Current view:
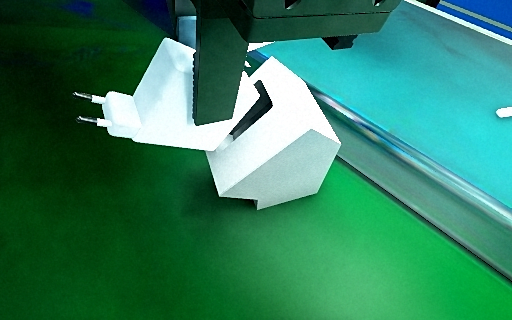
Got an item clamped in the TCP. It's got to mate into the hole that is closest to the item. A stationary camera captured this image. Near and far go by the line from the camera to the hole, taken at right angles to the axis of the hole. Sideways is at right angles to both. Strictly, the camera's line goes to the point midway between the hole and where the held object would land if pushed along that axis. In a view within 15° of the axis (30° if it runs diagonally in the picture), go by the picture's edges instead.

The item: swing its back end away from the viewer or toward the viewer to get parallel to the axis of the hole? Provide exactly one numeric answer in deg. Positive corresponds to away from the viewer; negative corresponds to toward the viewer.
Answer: -0.5
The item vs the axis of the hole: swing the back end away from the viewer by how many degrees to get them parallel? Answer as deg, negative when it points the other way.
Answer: -0.5
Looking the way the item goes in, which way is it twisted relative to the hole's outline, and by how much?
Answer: Counterclockwise, 4.5°
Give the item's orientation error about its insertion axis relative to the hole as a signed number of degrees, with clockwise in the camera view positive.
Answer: -4.5°
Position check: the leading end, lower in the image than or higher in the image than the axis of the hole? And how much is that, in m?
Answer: Higher, 0.0004 m
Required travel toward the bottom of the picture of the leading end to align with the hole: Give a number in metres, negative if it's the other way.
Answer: 0.0004
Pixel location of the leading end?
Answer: [229, 113]
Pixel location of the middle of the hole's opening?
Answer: [238, 117]
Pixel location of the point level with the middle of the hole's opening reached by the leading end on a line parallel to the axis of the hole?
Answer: [237, 116]
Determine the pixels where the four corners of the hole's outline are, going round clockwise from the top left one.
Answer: [208, 127], [260, 77], [274, 106], [217, 154]
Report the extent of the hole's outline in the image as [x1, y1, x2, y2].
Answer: [208, 77, 274, 154]
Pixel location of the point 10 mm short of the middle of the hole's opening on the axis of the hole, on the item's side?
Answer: [228, 113]
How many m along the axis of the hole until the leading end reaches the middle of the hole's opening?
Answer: 0.0086 m
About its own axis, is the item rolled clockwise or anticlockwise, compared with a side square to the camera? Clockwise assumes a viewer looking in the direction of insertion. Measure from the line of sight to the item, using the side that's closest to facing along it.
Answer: Clockwise
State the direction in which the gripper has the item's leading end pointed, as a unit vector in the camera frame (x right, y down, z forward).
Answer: [0.67, 0.07, 0.74]
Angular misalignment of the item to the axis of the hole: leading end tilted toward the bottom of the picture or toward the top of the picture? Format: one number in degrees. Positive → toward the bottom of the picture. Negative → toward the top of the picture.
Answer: -6.1
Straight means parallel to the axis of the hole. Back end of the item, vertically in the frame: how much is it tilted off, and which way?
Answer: 6.1°, down
